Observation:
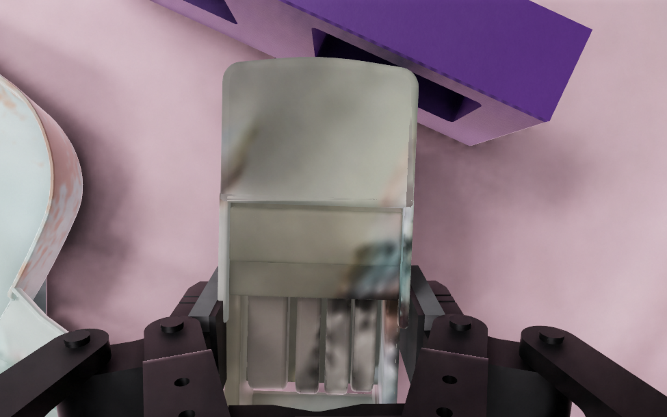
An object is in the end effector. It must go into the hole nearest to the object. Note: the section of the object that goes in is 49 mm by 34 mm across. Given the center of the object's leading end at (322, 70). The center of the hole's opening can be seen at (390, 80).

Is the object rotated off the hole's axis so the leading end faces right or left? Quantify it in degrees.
Left, 22 deg
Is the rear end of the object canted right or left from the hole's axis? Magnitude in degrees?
Right, 22 deg
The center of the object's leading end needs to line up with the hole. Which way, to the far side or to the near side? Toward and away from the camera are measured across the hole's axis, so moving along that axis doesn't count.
Far side
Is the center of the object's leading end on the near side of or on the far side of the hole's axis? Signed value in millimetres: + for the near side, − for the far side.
13
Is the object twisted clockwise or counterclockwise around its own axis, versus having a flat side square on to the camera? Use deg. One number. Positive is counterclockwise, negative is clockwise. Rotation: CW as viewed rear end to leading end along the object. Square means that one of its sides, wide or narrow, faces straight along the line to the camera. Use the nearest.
1
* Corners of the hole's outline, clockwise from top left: (311, 25), (483, 104), (451, 122), (315, 60)
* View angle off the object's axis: 78 deg
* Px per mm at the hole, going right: 3.3
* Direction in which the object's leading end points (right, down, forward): [0.03, -1.00, -0.07]
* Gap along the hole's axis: 9 mm
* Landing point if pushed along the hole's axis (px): (335, 41)
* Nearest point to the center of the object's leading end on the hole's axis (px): (378, 106)
